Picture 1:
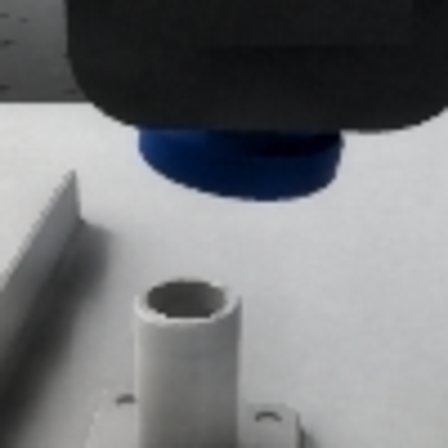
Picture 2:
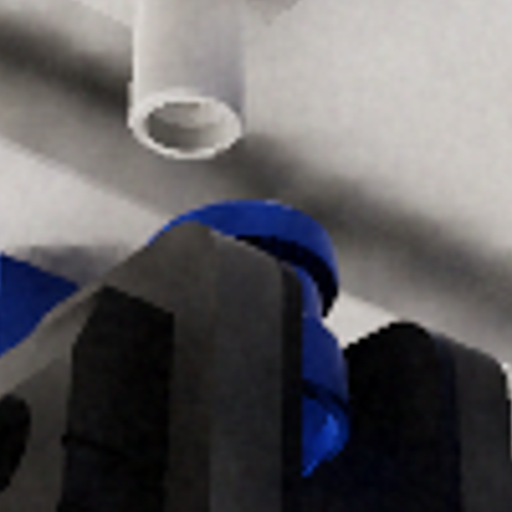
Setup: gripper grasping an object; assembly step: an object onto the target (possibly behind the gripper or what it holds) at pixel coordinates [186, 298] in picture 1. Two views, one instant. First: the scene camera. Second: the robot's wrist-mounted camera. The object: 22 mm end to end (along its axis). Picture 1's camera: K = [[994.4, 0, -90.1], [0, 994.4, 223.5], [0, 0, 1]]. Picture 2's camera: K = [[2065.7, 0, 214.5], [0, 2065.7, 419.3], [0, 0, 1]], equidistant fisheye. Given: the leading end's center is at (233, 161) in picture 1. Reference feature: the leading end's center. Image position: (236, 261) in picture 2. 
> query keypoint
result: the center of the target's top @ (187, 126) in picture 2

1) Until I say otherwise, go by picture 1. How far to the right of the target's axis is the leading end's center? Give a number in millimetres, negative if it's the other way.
3.4
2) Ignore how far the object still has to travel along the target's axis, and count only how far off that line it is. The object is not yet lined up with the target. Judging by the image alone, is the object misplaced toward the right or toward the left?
Toward the right
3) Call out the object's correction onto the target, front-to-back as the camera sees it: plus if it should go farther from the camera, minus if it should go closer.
+2.2 mm
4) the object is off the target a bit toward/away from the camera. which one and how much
toward, 2.2 mm
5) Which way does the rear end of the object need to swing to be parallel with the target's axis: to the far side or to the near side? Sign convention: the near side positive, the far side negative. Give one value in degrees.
-1
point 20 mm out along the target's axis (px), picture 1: (183, 53)
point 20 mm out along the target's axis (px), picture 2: (178, 368)
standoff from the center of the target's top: 12.5 mm
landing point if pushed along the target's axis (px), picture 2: (238, 113)
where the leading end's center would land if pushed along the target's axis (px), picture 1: (231, 313)
